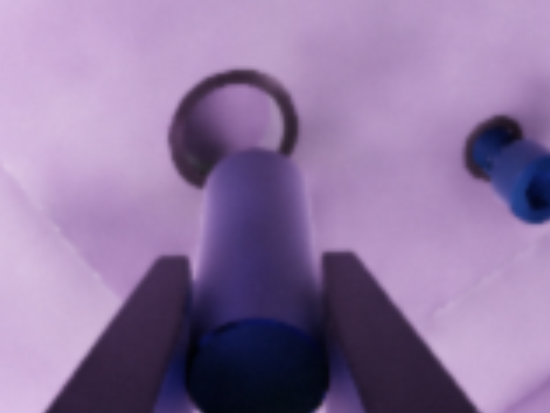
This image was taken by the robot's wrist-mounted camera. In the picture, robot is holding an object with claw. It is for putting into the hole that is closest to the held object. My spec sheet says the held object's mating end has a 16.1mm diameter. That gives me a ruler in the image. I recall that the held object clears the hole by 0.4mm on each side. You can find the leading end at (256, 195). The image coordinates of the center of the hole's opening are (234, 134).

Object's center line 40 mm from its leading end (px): (258, 336)
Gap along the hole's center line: 1.41 cm
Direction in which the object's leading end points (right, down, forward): [-0.06, -0.46, 0.89]
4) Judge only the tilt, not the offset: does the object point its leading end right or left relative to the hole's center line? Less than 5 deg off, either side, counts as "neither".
Right
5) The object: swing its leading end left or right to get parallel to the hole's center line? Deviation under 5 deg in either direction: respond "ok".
Left
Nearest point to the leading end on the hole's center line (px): (257, 168)
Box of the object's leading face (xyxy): [204, 146, 309, 242]
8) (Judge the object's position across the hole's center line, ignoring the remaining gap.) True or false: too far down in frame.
True
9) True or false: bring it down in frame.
False
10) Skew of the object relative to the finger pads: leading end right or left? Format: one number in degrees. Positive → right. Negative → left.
0
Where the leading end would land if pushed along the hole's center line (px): (233, 160)
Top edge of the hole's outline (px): (232, 84)
